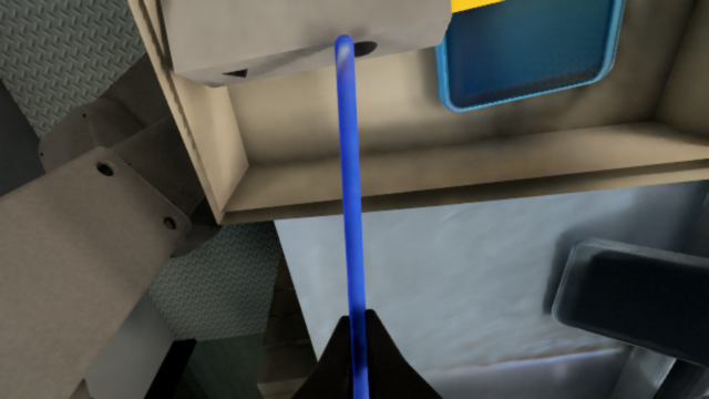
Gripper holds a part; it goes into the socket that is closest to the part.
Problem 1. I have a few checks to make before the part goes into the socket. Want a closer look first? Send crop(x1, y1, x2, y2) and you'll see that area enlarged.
crop(270, 0, 460, 190)
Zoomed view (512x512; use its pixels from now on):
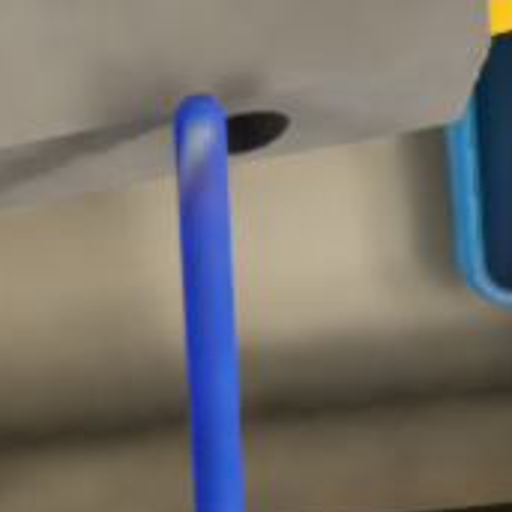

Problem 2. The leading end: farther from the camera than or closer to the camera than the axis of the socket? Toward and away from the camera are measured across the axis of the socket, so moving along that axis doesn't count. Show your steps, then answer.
Leading end at (198, 98), socket at (242, 134)
Gap along the axis ≈ 0.1 mm
Pushed straight in, it lands at (197, 97)
Its miss has a component of 44.5 px closer to the camera
Scale that way ≈ 3.18 px/mm
Offset = 44.5 / 3.18 = 14.0 mm
Answer: closer

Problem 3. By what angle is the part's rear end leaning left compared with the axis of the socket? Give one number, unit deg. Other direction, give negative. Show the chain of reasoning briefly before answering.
Leading end at (198, 98)
30 mm back along its center line: (212, 372)
If it were straight, that would be at (236, 370)
The difference has a component of 24.4 px left
At about 8.66 px/mm, that's 24.4 / 8.66 = 2.8 mm
Its rear end leans asin(2.8 / 30) = 5° that way, so its leading end points right
Answer: +5

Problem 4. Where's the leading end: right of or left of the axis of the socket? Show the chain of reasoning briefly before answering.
Leading end at (198, 98), socket at (242, 134)
Gap along the axis ≈ 0.1 mm
Pushed straight in, it lands at (197, 97)
Its miss has a component of 39.0 px left
Scale that way ≈ 8.42 px/mm
Offset = 39.0 / 8.42 = 4.6 mm
Answer: left

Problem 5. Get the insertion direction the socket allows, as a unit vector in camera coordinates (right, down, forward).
[-0.14, -0.98, -0.11]

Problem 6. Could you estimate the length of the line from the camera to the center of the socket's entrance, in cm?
11.9 cm
